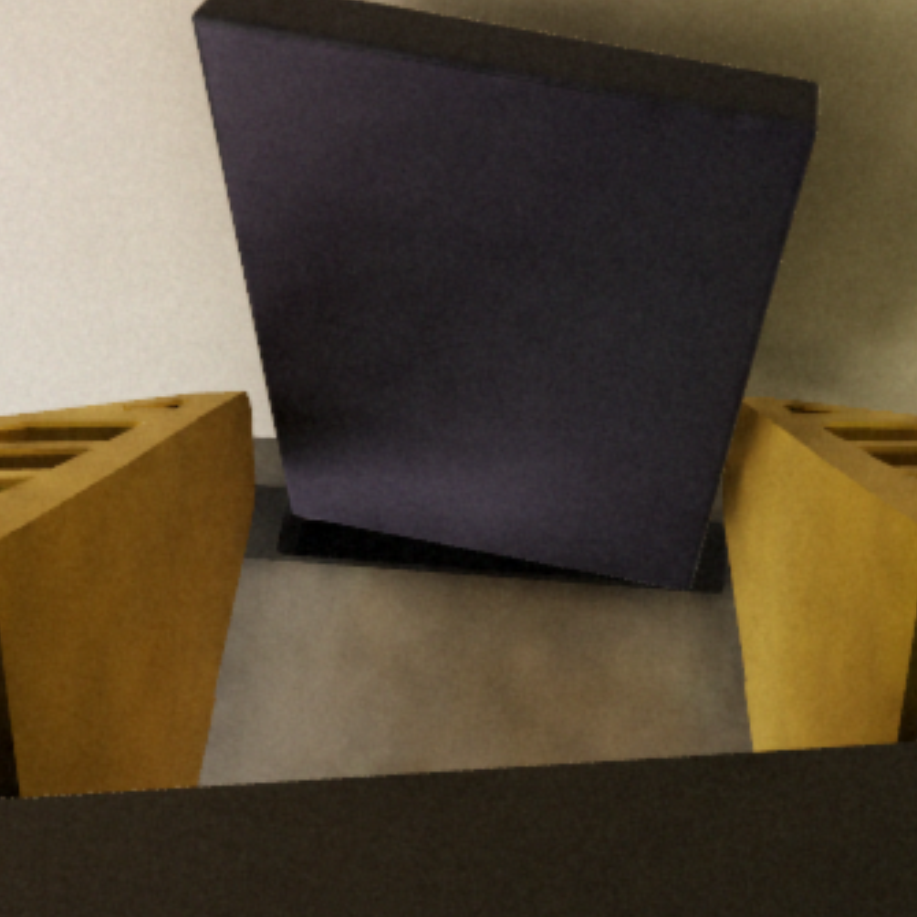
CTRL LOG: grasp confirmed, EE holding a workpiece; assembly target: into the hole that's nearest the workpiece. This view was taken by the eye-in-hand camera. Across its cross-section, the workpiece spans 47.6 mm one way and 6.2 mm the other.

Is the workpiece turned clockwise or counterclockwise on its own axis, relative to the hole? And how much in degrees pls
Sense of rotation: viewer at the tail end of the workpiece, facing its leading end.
7° clockwise

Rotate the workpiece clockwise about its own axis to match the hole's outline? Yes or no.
No

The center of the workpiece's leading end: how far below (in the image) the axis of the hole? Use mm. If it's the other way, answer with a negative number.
-0.3

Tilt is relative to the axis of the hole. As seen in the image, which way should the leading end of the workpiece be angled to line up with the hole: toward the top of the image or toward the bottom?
top

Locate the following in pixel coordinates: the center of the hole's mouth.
(486, 539)

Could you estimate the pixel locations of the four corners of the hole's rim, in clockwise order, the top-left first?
(288, 493), (686, 525), (684, 585), (274, 553)

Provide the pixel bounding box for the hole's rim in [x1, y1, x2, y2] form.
[274, 493, 686, 585]

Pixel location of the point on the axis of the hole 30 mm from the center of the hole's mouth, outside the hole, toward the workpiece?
(486, 465)

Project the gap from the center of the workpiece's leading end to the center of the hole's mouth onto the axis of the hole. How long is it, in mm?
Unclear from nearly end-on: probably 0 to 6 mm. A side view would help.

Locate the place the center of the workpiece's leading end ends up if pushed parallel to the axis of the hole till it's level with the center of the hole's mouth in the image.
(495, 537)

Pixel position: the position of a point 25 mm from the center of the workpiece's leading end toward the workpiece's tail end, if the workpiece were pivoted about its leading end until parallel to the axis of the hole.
(497, 468)

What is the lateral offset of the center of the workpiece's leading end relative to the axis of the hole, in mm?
1.1
